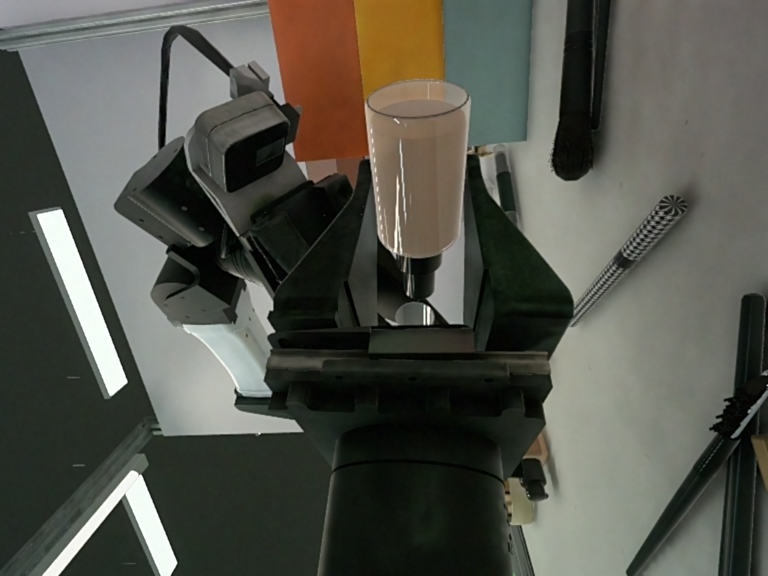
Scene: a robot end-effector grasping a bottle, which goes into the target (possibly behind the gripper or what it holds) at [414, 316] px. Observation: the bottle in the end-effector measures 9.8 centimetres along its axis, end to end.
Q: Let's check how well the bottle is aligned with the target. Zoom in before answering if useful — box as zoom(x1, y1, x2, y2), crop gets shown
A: zoom(320, 200, 480, 360)
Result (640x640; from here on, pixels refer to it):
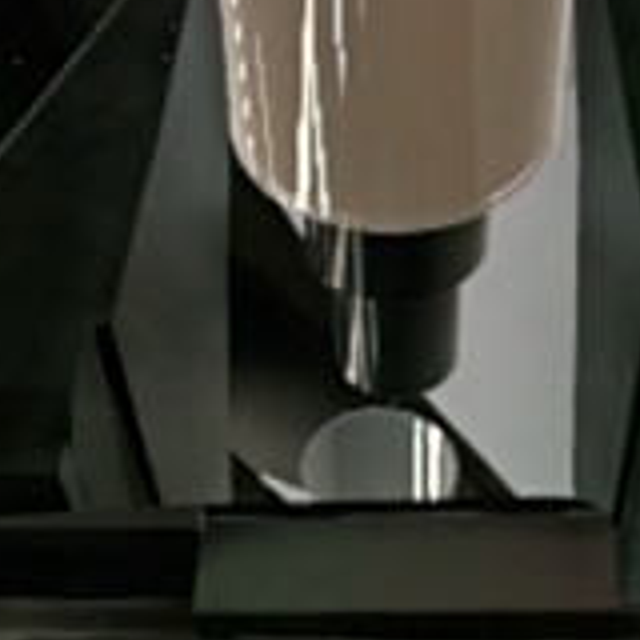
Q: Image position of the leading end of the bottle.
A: (398, 358)
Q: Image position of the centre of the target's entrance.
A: (379, 466)
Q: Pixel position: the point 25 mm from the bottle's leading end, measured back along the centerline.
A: (396, 214)
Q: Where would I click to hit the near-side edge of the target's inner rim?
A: (379, 526)
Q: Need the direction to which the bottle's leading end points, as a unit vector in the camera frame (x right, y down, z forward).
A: [0.07, 0.70, 0.71]
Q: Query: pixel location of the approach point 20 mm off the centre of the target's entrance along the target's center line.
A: (378, 373)
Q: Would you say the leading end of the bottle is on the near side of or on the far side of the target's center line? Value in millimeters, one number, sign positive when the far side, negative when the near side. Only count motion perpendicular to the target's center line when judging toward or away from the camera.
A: -2.4
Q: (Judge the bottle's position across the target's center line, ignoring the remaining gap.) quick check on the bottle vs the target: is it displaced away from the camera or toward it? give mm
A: toward the camera, 2.4 mm
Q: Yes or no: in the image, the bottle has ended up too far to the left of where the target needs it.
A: No
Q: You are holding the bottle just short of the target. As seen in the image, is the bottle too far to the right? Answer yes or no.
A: Yes
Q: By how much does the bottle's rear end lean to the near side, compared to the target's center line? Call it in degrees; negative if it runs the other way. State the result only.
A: -1
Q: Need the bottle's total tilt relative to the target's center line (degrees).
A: 1°
